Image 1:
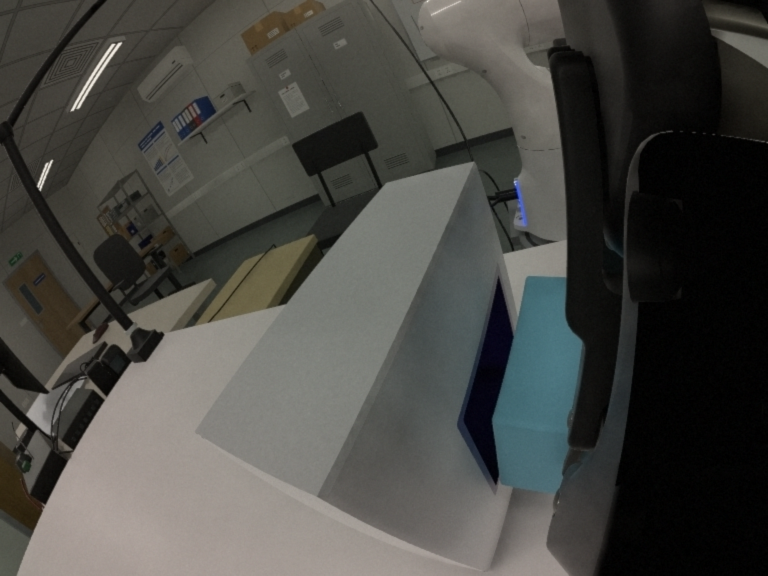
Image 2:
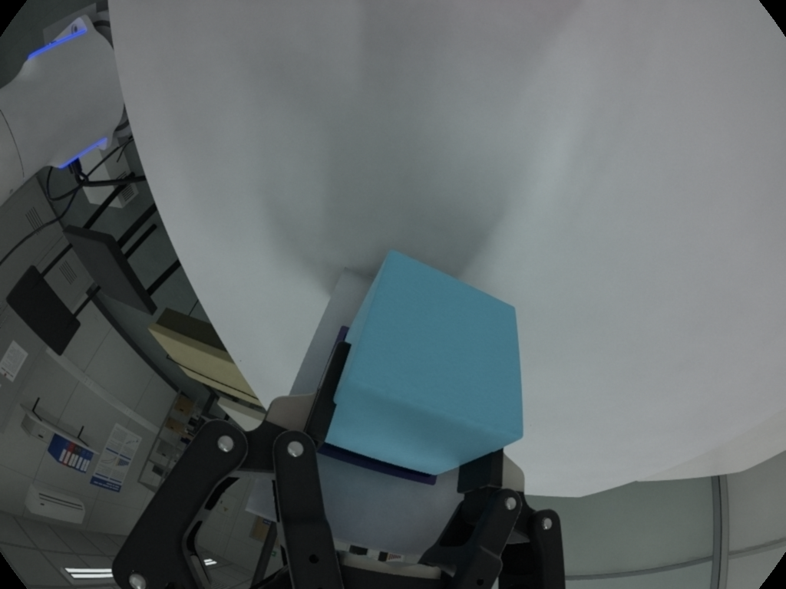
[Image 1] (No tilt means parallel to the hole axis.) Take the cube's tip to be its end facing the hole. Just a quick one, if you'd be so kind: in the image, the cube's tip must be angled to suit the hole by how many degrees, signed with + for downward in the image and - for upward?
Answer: +6°
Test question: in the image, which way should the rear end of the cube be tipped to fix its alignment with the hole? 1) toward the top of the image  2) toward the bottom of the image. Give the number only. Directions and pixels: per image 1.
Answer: 1
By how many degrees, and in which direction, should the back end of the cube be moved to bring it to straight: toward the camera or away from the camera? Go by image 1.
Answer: 3°, toward the camera
